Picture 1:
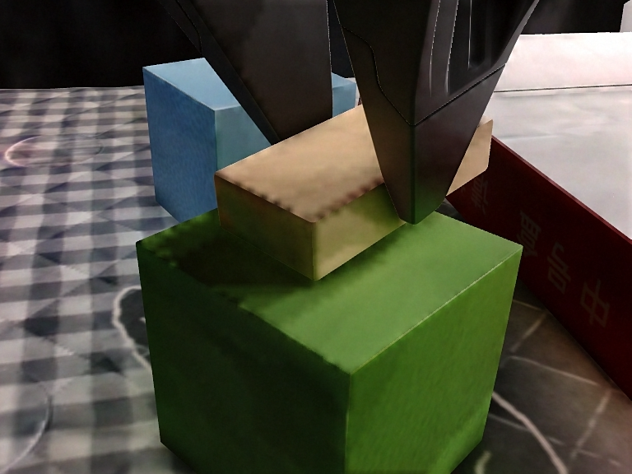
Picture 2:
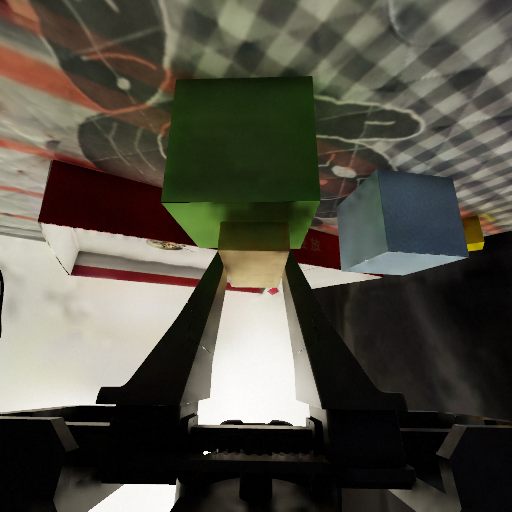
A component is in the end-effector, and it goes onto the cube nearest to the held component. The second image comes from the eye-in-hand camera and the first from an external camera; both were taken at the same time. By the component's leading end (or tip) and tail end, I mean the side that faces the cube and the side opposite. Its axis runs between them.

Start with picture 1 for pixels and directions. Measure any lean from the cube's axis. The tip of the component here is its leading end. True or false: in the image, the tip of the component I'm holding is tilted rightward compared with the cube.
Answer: True
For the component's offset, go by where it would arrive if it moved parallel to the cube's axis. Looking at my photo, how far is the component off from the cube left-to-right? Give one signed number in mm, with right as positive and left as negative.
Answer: +6.0 mm
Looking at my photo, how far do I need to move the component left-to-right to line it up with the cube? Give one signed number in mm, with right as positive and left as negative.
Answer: -6.0 mm
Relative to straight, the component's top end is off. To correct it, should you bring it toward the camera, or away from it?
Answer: away
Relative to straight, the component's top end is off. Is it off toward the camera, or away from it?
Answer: toward
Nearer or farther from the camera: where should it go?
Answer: nearer
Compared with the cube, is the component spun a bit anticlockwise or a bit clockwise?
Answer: clockwise
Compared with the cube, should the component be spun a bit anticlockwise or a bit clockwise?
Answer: anticlockwise
